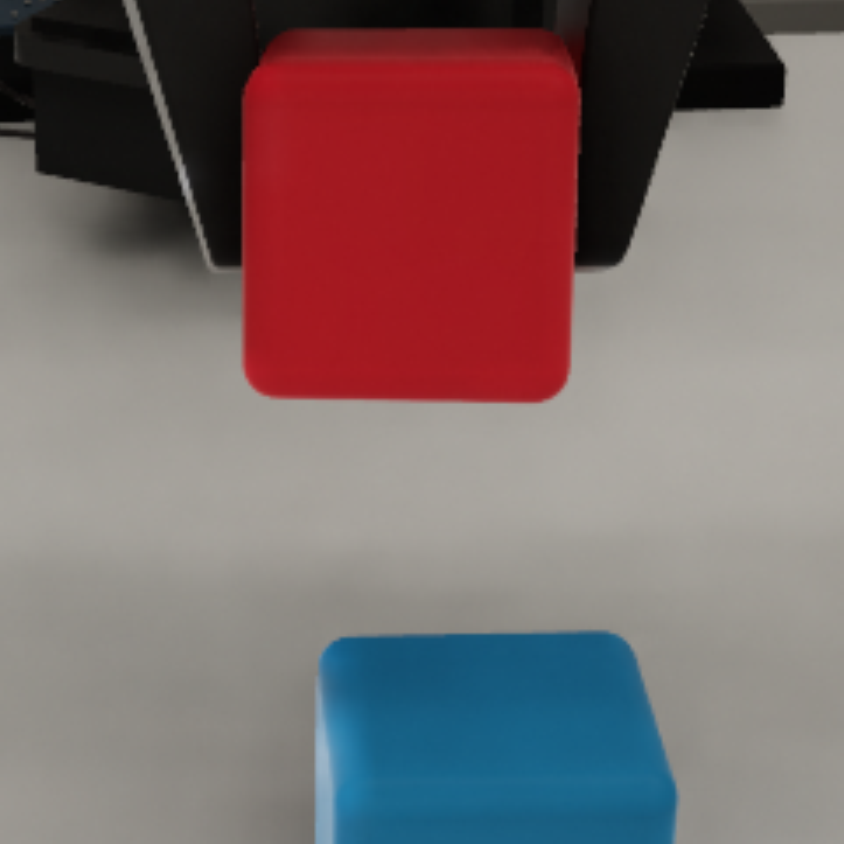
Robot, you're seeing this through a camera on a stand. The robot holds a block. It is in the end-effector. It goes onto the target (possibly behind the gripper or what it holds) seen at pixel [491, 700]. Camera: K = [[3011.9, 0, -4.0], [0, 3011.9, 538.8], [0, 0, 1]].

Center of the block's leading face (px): [407, 370]

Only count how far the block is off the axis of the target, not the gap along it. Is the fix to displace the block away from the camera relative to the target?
No
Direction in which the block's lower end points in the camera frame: [0.02, 0.96, 0.28]
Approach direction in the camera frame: [0.04, 0.89, 0.46]

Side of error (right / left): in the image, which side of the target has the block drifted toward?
Left
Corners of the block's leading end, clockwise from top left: [267, 334], [558, 338], [565, 410], [243, 405]
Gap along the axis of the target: 22.9 mm

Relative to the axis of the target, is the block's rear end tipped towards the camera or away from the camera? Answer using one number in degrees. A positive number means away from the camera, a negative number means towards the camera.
+12

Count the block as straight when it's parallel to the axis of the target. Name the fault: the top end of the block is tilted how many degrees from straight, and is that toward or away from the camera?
12 degrees away from the camera

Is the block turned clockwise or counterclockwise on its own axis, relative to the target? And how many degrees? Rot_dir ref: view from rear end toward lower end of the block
7° clockwise
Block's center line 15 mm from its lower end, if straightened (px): [411, 195]

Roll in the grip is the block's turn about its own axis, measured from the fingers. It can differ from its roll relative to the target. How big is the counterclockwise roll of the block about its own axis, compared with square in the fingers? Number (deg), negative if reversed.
-6
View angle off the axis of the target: 59°
